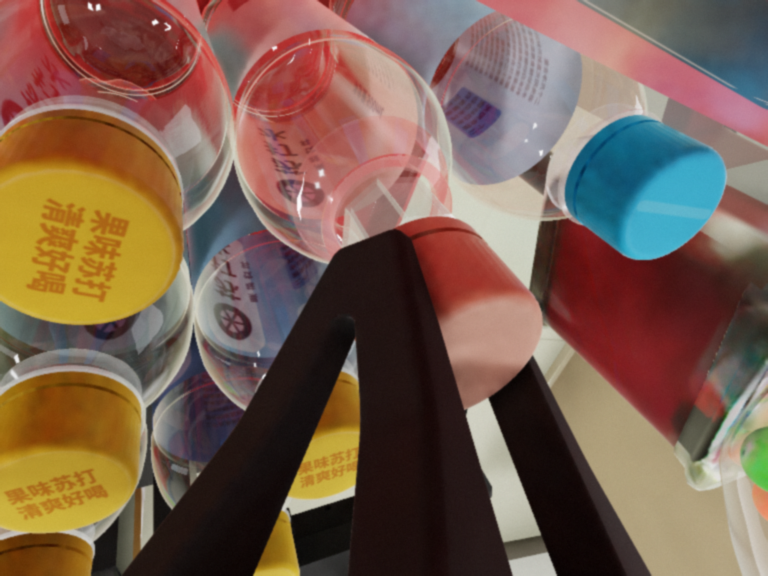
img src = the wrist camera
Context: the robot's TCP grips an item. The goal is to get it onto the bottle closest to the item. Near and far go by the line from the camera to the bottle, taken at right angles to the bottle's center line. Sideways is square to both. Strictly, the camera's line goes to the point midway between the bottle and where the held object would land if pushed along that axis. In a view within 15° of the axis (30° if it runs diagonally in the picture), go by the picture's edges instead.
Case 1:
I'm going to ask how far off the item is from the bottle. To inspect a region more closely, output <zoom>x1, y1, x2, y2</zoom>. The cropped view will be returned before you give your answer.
<zoom>250, 180, 520, 450</zoom>
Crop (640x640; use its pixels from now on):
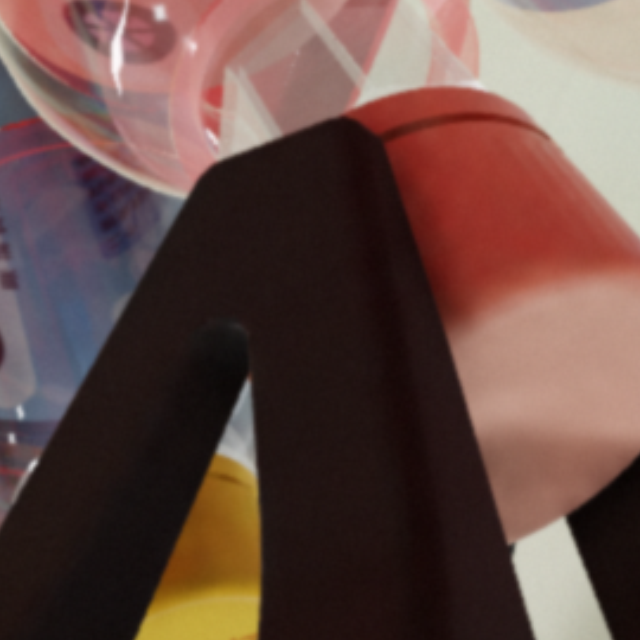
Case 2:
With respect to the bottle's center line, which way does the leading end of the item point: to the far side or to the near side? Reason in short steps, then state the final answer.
Leading end at [392, 248]
20 mm back along its center line: [518, 430]
If it were straight, that would be at [505, 421]
The difference has a component of 15.1 px to the far side
At about 9.04 px/mm, that's 15.1 / 9.04 = 1.7 mm
Its tail end leans asin(1.7 / 20) = 5° that way, so its leading end points to the near side
Final answer: Near side
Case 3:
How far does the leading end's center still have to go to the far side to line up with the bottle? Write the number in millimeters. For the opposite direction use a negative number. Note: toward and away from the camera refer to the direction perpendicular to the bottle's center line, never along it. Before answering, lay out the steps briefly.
Leading end at [392, 248], bottle at [403, 201]
Gap along the axis ≈ 7.9 mm
Pushed straight on, it lands at [356, 193]
Its miss has a component of 33.4 px to the near side
Scale that way ≈ 8.88 px/mm
Offset = 33.4 / 8.88 = 3.8 mm
Final answer: 3.8
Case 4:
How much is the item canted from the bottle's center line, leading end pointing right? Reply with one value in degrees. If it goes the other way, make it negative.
-1
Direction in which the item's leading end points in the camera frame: [-0.38, -0.62, 0.68]
